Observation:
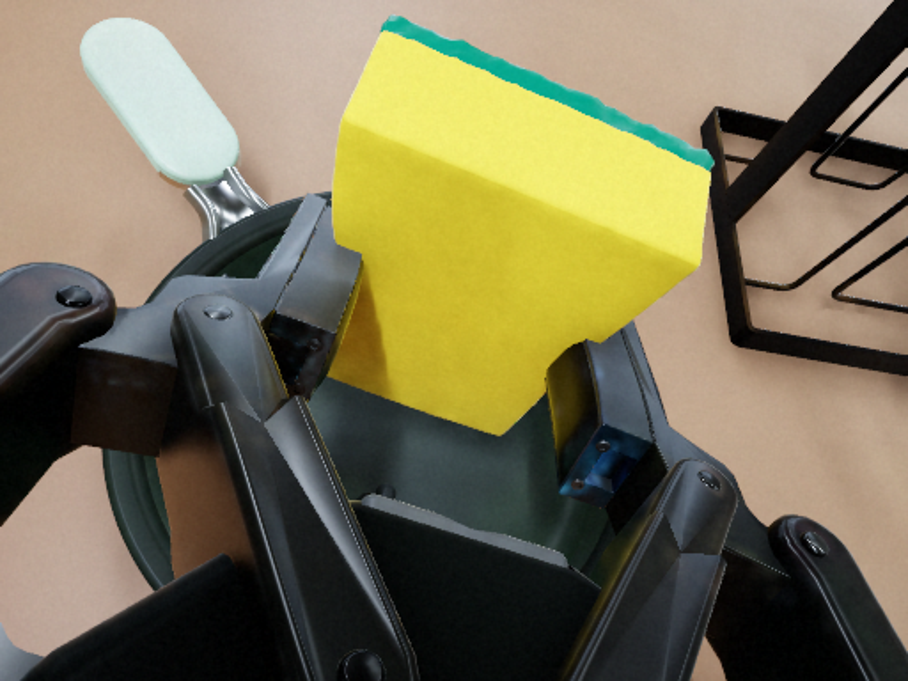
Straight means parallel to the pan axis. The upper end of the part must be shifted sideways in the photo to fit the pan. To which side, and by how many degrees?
Left, 7°

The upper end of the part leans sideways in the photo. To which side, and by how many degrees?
Right, 7°

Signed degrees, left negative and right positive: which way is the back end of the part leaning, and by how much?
+7°

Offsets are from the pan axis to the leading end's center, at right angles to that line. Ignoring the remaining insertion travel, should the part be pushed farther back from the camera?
No.

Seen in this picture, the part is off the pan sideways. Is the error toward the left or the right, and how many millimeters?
Toward the right, 3.8 mm

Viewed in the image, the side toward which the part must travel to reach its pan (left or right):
Left
